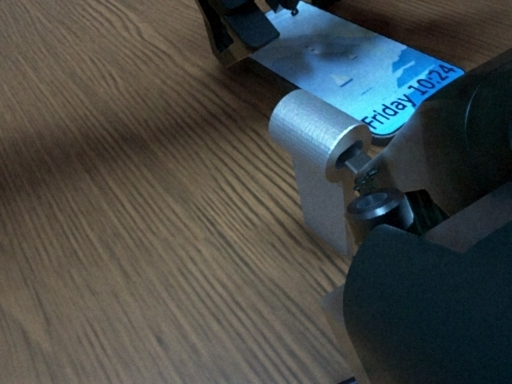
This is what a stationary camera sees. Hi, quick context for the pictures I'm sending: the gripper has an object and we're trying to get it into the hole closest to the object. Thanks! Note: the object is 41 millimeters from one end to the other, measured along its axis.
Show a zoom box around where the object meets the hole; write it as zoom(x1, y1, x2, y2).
zoom(290, 100, 390, 200)
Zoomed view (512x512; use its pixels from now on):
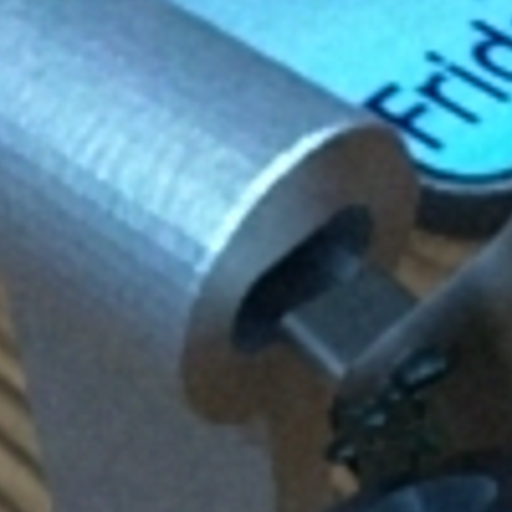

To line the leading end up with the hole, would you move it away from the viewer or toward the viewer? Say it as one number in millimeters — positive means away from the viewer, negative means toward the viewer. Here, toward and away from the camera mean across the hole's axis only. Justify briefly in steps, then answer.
Leading end at (329, 302), hole at (302, 280)
Gap along the axis ≈ 2.6 mm
Pushed straight in, it lands at (299, 282)
Its miss has a component of 1.7 px toward the viewer
Scale that way ≈ 7.59 px/mm
Offset = 1.7 / 7.59 = 0.2 mm
Answer: 0.2

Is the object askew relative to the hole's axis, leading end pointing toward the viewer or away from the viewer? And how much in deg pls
7 degrees away

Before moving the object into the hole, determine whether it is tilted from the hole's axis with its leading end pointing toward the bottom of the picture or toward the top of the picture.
up

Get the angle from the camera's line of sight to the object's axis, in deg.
56
